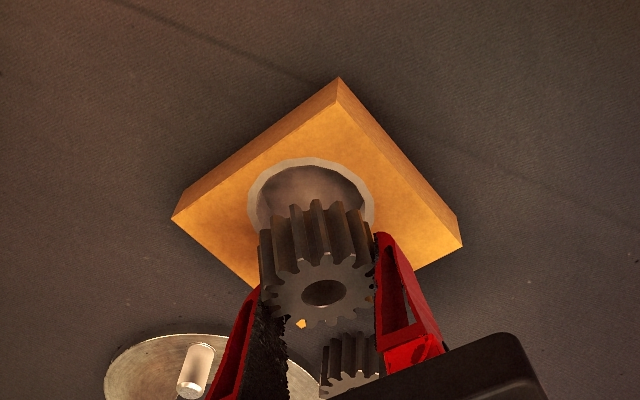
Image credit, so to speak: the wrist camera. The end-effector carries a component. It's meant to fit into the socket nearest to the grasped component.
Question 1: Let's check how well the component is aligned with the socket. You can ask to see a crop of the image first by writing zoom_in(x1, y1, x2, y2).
zoom_in(200, 90, 450, 340)
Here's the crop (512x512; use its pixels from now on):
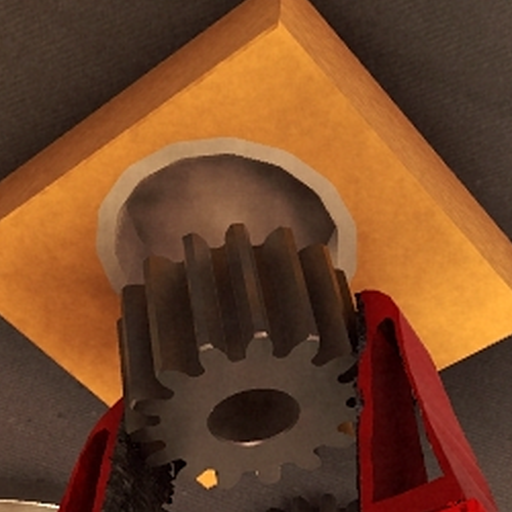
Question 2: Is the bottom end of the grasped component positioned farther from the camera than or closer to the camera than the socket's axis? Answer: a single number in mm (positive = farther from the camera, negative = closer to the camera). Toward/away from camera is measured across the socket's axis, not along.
-0.3
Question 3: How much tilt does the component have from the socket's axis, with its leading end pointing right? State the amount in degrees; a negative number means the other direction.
-13
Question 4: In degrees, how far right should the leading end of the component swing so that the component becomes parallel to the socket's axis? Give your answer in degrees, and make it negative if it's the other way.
13
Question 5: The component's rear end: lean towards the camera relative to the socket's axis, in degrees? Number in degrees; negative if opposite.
-7
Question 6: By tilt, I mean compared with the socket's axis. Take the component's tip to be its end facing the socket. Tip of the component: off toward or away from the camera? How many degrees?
Toward, 7°
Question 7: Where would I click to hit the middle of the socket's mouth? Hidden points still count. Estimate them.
(226, 249)
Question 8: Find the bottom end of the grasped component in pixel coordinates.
(232, 305)
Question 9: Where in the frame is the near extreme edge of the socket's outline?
(238, 154)
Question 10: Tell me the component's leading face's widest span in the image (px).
232
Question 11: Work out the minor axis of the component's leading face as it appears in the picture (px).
153
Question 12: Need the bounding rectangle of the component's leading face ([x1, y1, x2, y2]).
[117, 221, 345, 378]
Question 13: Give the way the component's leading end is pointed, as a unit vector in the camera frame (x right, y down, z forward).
[-0.15, -0.69, 0.71]
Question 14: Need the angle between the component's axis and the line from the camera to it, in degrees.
49
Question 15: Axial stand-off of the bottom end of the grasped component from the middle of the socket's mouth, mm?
16.7 mm
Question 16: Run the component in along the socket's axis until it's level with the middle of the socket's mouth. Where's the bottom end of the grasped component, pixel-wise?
(239, 249)
